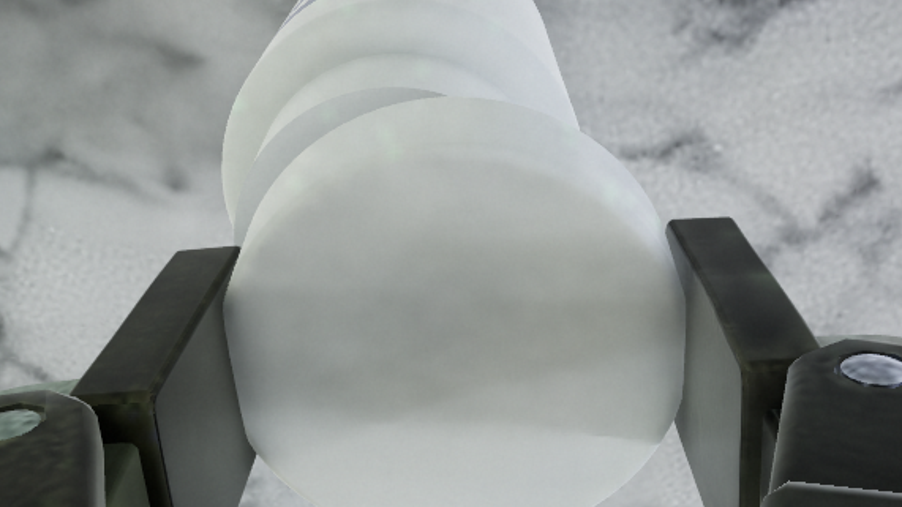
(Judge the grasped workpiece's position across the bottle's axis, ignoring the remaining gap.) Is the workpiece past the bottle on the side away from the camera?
No
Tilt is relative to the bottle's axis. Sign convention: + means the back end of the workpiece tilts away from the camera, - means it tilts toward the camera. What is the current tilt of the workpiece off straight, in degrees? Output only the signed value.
+4.0
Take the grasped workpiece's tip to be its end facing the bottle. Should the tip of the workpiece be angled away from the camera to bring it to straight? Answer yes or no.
yes
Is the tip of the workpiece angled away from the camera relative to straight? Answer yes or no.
no
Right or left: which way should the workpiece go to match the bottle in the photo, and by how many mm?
Left, 7.2 mm
